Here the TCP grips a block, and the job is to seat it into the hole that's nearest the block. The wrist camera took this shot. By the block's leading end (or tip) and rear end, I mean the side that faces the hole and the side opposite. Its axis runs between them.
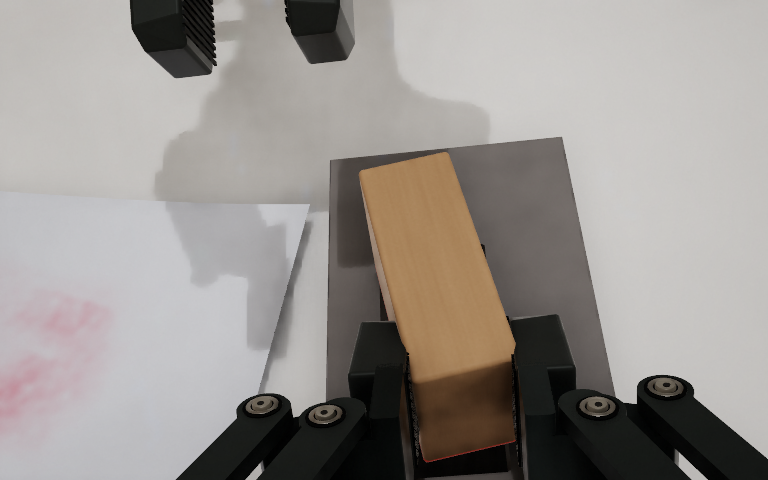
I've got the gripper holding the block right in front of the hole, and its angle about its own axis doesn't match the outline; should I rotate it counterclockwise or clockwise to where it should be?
Rotate it 10° clockwise.
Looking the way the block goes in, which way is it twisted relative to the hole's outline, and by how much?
Counterclockwise, 10°
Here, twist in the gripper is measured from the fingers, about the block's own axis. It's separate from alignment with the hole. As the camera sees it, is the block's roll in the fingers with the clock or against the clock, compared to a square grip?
against the clock
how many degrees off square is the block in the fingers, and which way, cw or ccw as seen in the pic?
12° ccw
